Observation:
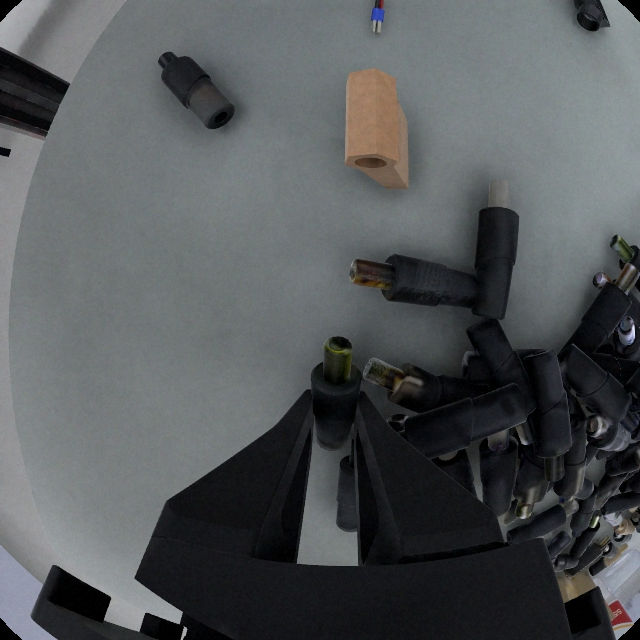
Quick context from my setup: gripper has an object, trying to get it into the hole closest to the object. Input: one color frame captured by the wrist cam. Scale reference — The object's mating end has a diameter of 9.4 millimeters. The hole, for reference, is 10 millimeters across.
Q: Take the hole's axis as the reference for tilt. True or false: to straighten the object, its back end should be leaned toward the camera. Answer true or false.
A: true
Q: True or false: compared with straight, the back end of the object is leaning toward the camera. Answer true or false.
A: false
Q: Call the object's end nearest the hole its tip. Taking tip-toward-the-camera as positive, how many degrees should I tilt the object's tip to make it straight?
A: -26 degrees
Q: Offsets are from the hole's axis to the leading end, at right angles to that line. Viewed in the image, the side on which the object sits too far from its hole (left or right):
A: Left
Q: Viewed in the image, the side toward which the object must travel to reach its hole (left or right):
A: Right
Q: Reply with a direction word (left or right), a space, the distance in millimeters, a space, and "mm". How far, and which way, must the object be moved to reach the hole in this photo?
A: right 7.8 mm
